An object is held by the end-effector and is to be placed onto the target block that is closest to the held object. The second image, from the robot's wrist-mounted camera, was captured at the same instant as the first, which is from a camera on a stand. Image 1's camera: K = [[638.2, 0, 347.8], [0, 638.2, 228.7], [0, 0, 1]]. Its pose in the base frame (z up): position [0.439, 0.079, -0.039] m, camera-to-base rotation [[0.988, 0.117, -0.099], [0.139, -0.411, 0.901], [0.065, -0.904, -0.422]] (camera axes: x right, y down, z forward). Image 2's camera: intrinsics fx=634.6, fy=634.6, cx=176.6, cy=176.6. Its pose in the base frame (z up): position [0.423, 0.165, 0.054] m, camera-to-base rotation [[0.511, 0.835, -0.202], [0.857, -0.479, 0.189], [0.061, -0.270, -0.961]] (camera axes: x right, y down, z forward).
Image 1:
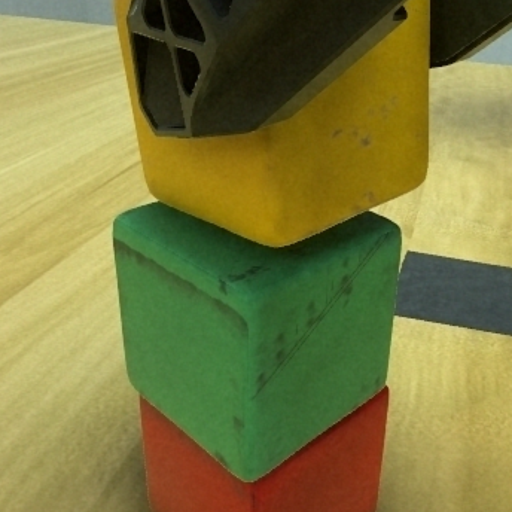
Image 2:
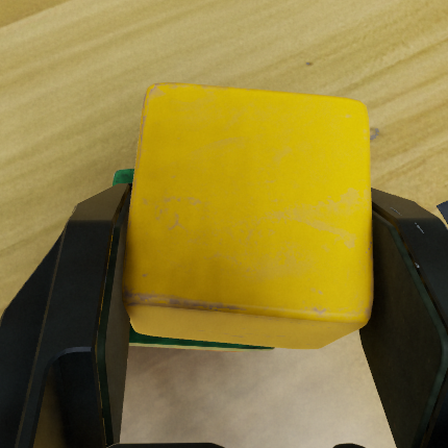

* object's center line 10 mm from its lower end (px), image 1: (284,143)
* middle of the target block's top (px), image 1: (260,217)
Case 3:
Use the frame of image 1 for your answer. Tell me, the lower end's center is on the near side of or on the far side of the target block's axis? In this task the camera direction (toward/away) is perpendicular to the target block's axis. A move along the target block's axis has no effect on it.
far side
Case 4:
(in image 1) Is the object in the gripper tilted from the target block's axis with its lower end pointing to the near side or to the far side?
near side
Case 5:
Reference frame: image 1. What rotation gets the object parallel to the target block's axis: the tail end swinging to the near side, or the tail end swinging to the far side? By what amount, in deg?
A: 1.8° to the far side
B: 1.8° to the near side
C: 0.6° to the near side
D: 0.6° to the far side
B
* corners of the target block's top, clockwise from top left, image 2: (112,165), (281,176), (281,351), (98,341)
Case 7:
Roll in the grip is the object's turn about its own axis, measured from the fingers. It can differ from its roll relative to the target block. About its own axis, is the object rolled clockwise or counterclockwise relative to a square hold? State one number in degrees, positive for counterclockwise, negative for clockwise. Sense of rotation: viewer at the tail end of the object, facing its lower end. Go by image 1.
-5.6
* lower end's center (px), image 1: (288,192)
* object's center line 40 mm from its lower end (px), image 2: (252,191)
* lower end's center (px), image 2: (231,252)
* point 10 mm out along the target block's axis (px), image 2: (198,248)
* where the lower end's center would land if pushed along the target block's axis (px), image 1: (288,206)
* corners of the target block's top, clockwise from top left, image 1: (106,212), (268,167), (408,223), (247,295)
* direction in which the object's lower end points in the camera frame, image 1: [0.04, 0.91, 0.40]
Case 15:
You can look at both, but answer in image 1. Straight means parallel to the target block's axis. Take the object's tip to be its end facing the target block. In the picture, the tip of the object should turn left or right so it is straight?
left
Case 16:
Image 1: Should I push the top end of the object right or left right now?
Right
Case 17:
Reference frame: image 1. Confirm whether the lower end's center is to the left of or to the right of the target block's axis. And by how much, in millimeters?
right, 5.4 mm
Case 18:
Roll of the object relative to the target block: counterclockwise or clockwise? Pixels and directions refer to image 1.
clockwise
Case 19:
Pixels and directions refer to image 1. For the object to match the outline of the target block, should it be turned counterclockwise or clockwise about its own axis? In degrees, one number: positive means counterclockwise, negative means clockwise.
+2.4
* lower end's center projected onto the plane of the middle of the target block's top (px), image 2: (229,254)
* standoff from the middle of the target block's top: 3.0 mm
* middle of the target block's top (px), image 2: (194,255)
